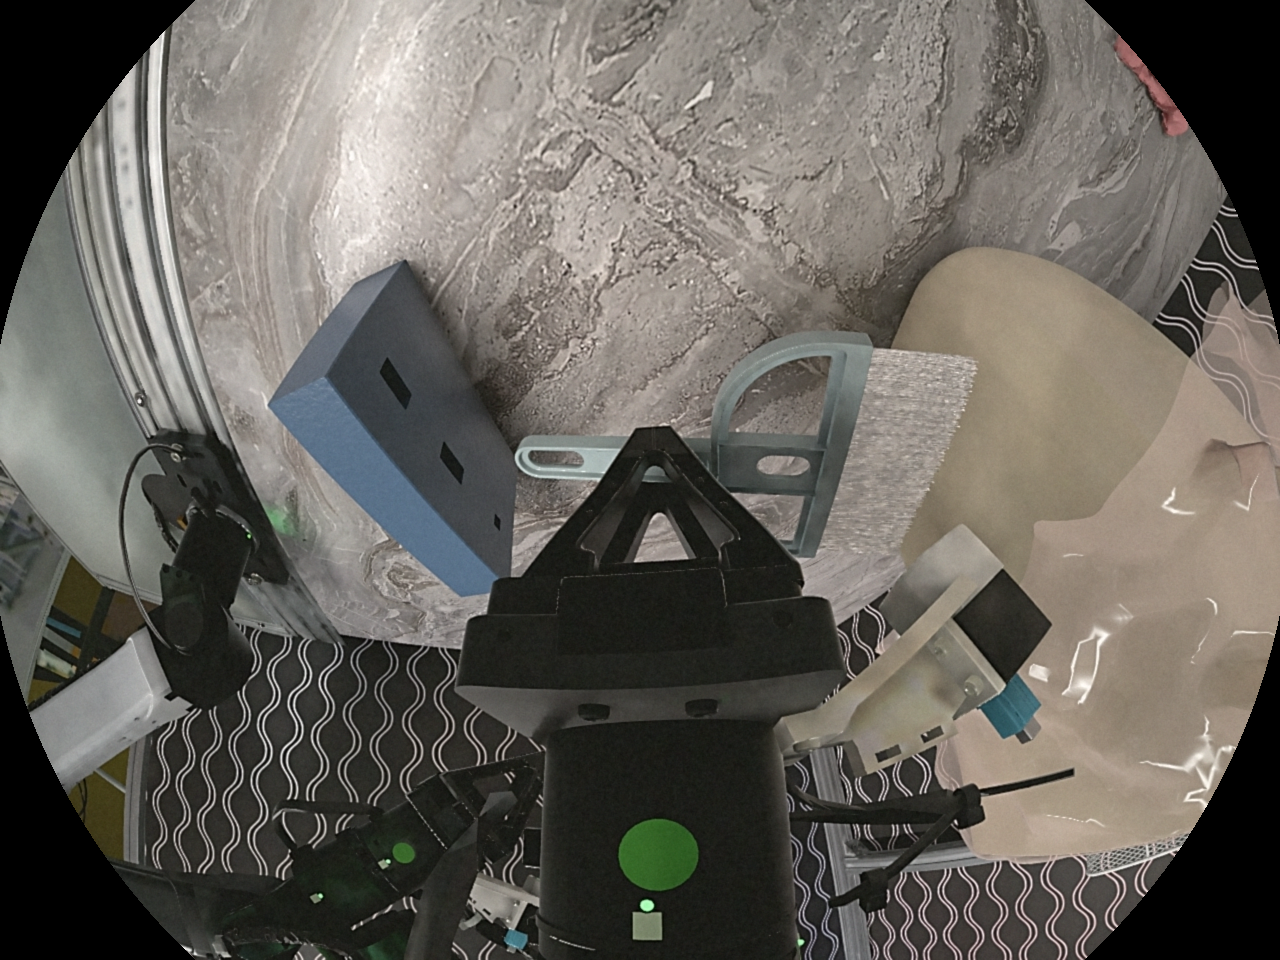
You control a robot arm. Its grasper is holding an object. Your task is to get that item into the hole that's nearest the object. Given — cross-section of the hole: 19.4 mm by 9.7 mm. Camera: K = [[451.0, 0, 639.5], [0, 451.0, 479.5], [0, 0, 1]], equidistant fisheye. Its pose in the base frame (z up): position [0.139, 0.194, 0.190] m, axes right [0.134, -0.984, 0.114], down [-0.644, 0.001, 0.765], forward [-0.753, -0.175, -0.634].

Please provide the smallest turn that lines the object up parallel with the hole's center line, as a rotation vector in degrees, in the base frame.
[15, 5, 3]
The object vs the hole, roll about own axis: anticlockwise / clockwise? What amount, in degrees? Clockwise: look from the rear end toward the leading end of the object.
clockwise, 5°
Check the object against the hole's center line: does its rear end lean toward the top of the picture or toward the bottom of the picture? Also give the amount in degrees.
down, 13°
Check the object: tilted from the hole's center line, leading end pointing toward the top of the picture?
yes
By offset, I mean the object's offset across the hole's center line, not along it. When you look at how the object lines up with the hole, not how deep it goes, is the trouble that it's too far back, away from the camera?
No
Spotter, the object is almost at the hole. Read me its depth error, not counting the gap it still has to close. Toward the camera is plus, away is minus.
+4 mm
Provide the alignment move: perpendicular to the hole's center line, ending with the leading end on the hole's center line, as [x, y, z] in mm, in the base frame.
[0.1, 0.0, -5.5]
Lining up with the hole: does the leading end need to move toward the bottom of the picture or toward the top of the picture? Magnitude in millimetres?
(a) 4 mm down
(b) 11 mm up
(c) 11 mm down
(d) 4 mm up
d
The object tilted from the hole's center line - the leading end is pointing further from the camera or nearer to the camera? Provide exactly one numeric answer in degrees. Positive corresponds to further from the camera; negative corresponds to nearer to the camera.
10
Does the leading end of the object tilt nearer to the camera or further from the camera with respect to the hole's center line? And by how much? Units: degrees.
further, 10°
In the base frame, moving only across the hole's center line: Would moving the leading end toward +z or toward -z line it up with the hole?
-z
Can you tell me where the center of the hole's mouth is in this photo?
(452, 463)
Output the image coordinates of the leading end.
(518, 456)
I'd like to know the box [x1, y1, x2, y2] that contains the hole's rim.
[439, 440, 464, 486]
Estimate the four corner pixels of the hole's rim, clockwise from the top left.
(443, 440), (464, 469), (461, 486), (439, 457)
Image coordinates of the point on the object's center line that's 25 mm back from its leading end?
(576, 458)
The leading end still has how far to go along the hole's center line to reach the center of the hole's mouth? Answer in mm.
32 mm
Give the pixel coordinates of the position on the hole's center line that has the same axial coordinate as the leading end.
(519, 446)
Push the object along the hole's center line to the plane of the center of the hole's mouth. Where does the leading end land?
(450, 473)
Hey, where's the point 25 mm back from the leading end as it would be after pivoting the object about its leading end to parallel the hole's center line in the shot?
(577, 442)
